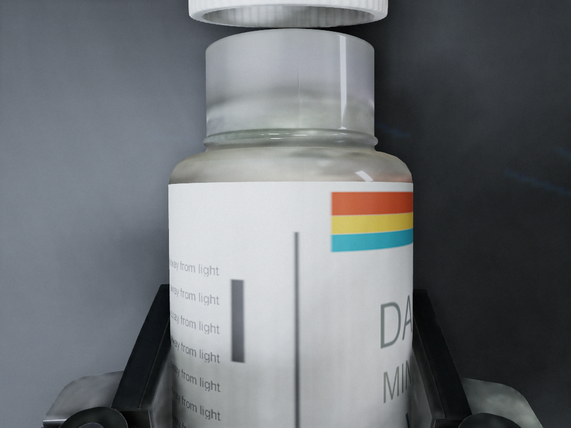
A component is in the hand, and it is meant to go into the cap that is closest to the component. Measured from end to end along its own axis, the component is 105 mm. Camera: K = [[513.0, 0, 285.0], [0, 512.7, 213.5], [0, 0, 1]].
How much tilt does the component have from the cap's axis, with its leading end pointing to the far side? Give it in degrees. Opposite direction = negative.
12

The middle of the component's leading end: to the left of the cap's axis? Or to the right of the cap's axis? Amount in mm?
0.4 mm right

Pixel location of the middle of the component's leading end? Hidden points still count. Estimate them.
(289,55)

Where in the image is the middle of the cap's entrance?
(288,18)

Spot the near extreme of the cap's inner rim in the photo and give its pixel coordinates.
(288,5)

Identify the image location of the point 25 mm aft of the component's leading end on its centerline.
(290,175)

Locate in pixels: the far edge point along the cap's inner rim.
(288,27)

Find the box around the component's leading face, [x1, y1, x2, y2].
[205, 28, 373, 75]

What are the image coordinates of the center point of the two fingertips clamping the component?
(292,310)

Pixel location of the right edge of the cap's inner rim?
(374,18)

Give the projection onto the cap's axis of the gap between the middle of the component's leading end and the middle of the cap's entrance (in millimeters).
7.3

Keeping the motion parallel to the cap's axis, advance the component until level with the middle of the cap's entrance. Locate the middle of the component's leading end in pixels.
(289,18)

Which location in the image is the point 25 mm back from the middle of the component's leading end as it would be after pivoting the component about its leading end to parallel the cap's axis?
(289,173)

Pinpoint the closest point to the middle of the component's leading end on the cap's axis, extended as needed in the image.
(288,55)
